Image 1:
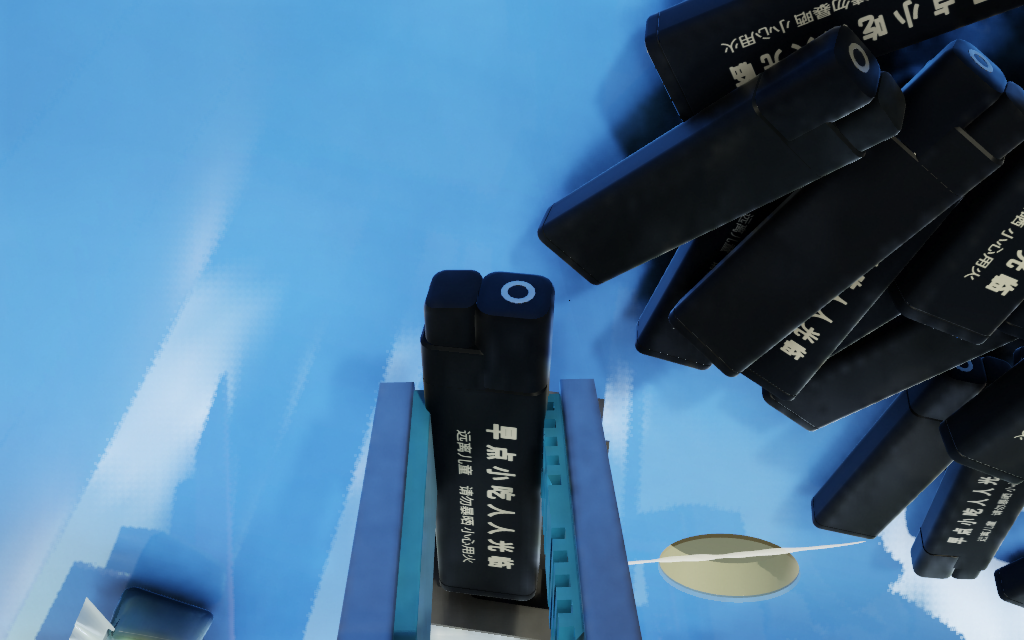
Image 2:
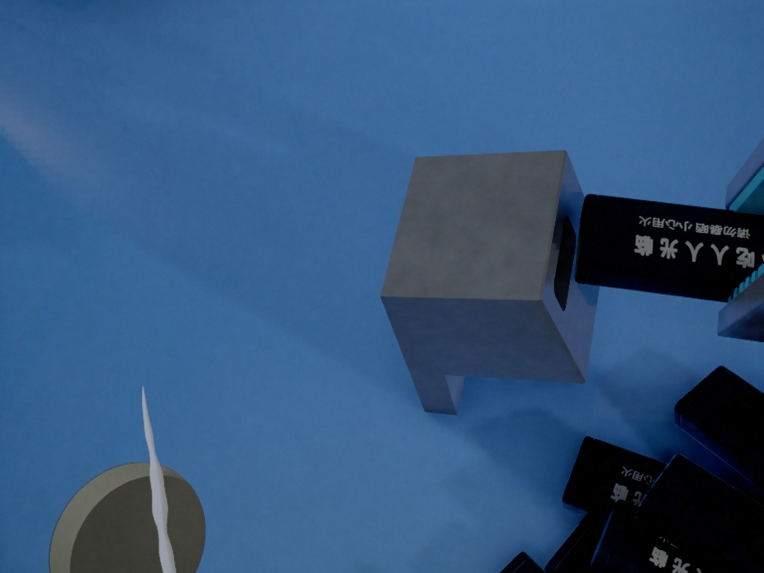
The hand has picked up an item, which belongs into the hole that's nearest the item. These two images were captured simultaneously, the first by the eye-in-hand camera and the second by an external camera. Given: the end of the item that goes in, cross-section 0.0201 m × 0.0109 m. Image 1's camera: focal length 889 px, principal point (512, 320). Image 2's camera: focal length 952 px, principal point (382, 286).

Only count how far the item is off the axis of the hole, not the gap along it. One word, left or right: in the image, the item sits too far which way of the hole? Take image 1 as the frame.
left
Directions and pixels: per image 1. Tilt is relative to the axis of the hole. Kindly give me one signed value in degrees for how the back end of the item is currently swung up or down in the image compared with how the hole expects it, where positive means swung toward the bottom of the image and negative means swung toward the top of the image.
-19°
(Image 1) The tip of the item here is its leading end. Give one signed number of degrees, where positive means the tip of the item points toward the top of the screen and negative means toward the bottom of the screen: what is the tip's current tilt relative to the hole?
-19
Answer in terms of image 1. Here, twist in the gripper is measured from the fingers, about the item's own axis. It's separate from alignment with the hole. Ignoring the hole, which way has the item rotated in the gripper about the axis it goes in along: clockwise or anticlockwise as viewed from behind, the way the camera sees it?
clockwise
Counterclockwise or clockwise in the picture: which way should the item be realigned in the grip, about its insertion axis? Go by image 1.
counterclockwise
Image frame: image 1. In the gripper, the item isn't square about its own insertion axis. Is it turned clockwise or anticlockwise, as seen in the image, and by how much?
clockwise, 9°
